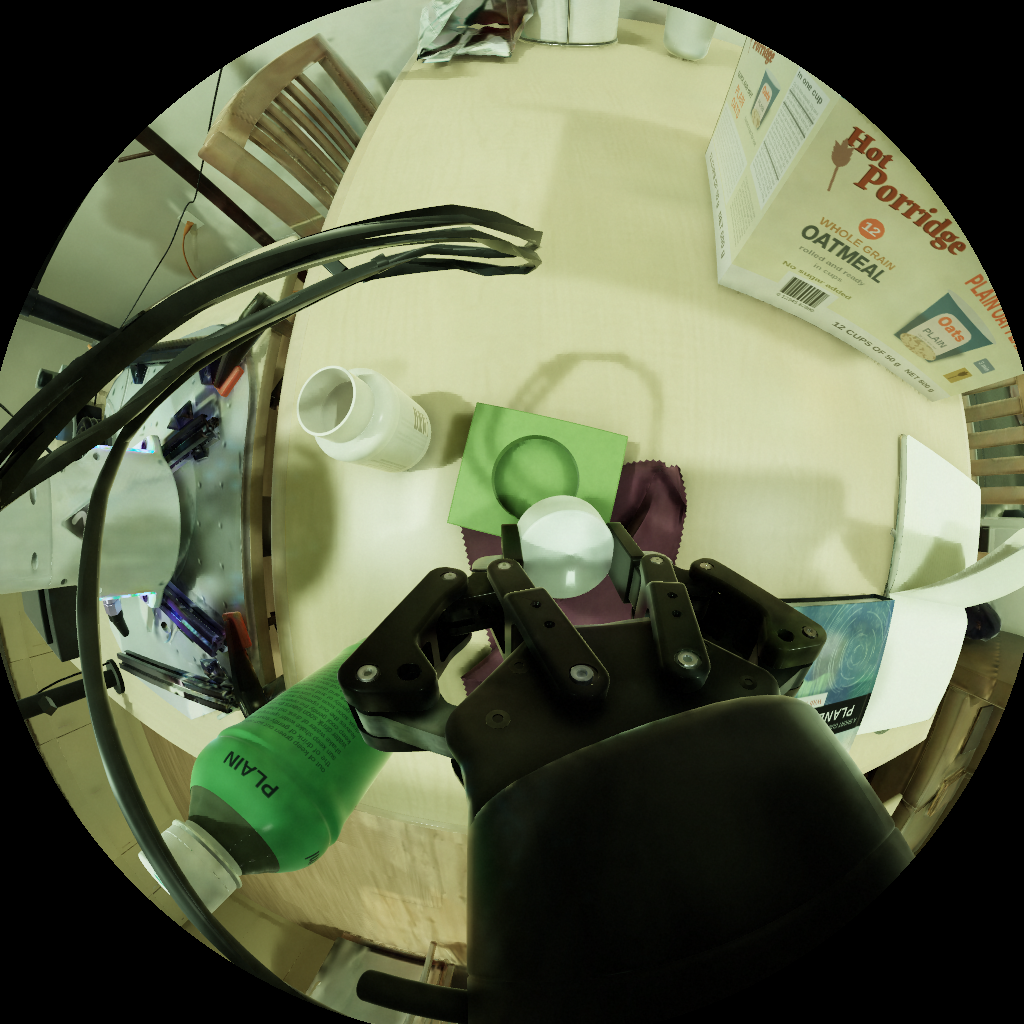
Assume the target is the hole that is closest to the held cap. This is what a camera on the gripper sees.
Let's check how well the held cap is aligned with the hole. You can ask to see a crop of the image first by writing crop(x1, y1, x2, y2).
crop(420, 400, 710, 690)
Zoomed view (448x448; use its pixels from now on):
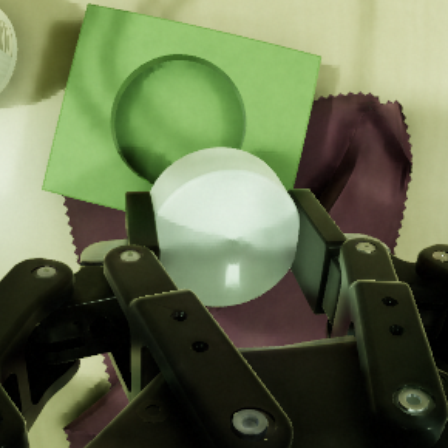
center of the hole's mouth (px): [178, 121]
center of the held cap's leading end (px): [216, 215]
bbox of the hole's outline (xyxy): [110, 54, 246, 189]
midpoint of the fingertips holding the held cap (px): [216, 217]
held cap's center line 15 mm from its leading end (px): [224, 237]
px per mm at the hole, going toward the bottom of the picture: 2.8
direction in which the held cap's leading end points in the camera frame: [-0.04, -0.37, 0.93]
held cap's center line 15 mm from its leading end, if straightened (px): [218, 219]

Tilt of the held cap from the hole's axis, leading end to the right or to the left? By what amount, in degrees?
left, 7.3 degrees

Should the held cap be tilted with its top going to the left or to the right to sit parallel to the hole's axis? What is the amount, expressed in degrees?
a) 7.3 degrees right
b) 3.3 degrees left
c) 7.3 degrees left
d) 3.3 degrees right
c

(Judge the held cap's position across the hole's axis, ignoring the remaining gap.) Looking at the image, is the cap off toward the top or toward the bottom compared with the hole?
It's off toward the bottom of the image.

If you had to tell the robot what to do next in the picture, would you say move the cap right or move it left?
I'd say move it left.

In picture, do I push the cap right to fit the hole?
No

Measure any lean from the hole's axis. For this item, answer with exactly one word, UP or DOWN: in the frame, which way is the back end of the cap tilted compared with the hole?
DOWN
